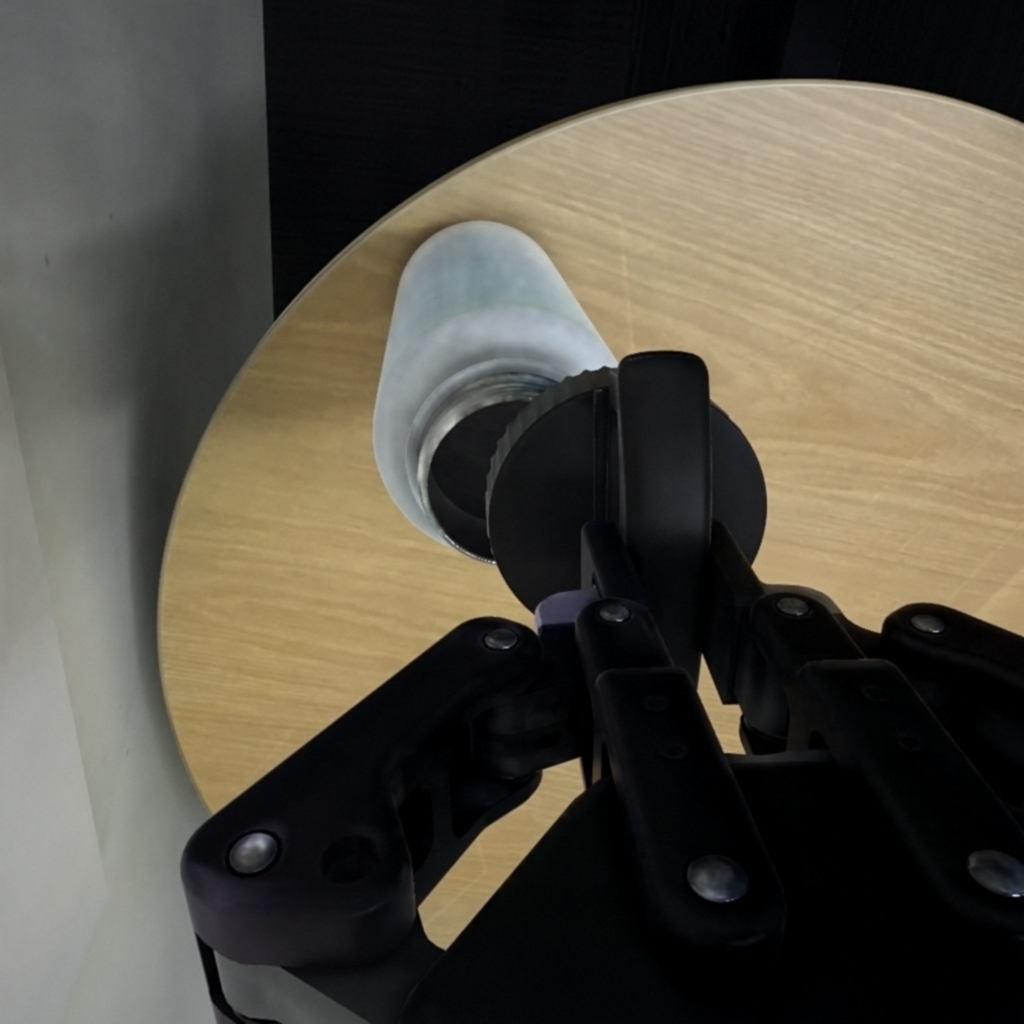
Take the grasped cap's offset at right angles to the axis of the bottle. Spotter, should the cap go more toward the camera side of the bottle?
No
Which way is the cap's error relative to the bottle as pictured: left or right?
Right
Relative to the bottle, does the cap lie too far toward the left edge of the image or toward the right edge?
It lies too far toward the right edge.
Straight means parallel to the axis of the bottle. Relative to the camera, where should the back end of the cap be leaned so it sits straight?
Away from the camera
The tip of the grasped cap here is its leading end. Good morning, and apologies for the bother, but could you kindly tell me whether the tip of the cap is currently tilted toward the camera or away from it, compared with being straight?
Away
